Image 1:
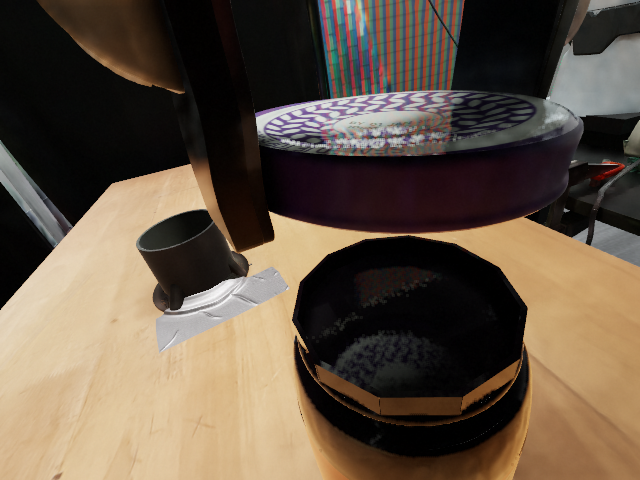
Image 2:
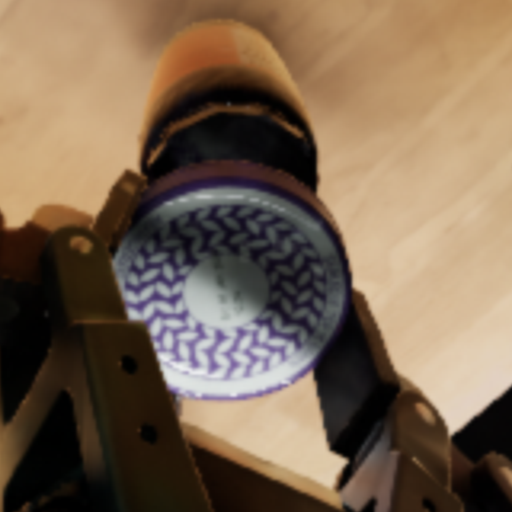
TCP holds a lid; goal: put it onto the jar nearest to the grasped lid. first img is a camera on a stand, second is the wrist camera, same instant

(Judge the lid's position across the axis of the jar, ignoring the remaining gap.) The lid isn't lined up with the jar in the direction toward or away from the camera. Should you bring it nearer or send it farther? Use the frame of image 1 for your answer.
Nearer
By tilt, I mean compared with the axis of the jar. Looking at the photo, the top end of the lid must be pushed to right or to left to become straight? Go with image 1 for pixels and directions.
left
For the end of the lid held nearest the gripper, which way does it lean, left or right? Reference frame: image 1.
right
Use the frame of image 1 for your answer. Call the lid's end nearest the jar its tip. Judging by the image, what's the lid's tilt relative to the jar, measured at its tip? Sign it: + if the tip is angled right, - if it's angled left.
-5.8°
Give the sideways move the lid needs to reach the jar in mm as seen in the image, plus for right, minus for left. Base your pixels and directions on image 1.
+2.2 mm
